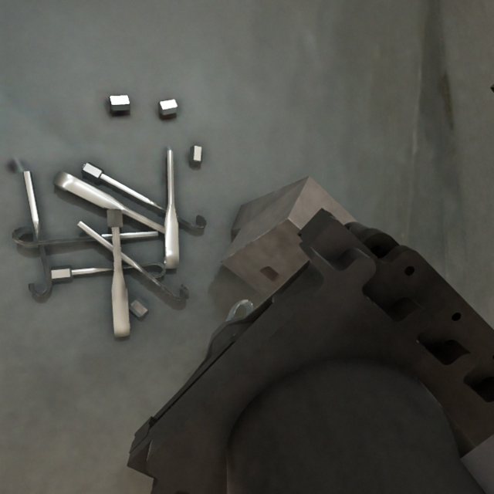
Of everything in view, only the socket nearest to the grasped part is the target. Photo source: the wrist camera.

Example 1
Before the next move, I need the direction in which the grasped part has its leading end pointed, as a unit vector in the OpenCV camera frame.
[0.43, -0.75, 0.50]
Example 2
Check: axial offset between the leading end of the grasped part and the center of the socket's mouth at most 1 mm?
no
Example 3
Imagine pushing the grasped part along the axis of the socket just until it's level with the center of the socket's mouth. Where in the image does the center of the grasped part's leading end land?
(262, 272)
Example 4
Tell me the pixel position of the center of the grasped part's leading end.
(247, 301)
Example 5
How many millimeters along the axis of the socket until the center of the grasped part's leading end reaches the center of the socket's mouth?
25.5 mm
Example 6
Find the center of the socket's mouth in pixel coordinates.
(271, 274)
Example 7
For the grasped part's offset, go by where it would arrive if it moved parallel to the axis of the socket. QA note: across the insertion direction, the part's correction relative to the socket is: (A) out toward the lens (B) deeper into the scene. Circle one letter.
A
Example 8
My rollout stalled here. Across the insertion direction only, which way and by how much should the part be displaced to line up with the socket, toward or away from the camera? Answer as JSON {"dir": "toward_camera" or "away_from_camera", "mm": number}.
{"dir": "toward_camera", "mm": 3.2}
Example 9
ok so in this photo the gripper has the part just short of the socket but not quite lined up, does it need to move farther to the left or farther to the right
farther to the right
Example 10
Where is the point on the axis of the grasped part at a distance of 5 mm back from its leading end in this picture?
(243, 308)
